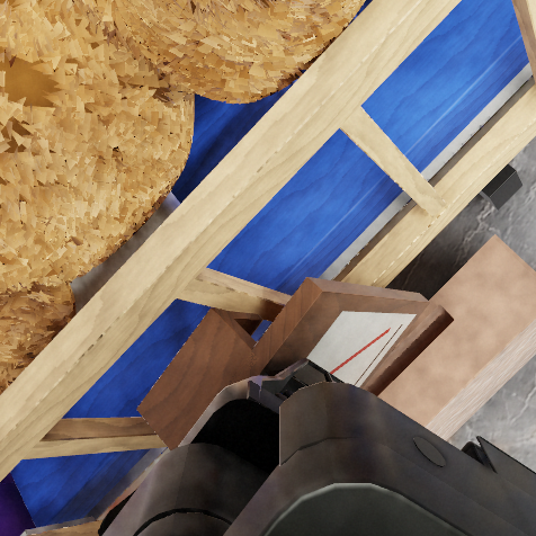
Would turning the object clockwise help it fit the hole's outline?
Yes.

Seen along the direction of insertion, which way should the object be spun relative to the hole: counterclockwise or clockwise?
It should be spun clockwise.

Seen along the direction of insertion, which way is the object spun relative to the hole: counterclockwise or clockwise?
It's spun counterclockwise.

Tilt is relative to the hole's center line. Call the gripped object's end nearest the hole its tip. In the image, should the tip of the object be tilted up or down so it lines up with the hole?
down

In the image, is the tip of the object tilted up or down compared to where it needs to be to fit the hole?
up

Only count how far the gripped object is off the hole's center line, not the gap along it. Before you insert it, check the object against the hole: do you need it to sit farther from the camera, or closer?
Closer

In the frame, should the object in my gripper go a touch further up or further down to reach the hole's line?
down
